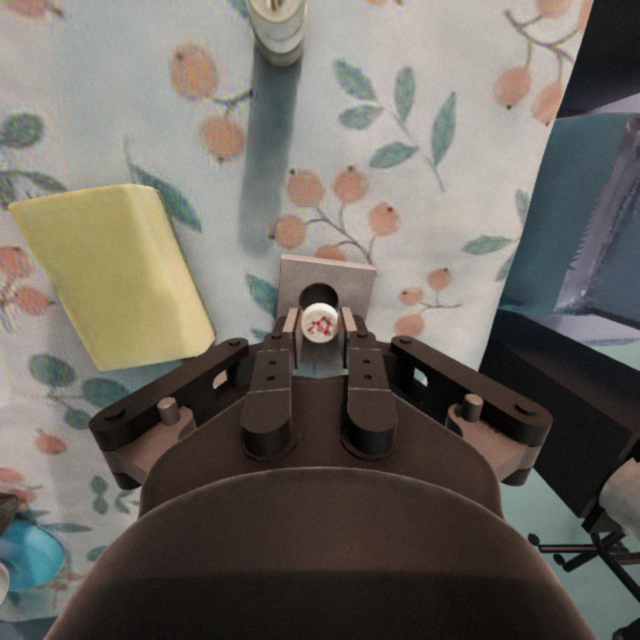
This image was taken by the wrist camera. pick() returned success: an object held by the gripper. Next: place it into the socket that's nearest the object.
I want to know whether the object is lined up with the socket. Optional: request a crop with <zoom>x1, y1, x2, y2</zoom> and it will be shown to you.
<zoom>270, 250, 380, 360</zoom>
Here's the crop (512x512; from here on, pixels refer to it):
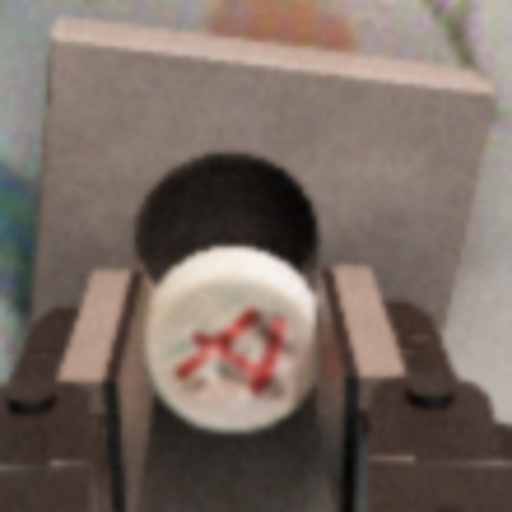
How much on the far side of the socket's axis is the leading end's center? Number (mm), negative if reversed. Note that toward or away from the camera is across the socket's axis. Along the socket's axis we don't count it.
11
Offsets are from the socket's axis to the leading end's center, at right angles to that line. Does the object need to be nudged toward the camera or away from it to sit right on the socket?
Toward it
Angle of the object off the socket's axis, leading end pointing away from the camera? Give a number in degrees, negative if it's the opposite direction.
-1
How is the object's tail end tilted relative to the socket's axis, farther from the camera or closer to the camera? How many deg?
1° farther
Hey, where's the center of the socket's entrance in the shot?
[226, 244]
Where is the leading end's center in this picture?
[232, 325]
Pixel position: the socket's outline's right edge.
[318, 230]
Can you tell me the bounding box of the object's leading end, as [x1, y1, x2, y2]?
[146, 244, 318, 401]
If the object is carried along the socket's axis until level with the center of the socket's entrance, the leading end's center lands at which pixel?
[231, 314]
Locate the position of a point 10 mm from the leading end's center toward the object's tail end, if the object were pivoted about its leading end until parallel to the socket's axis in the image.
[236, 355]
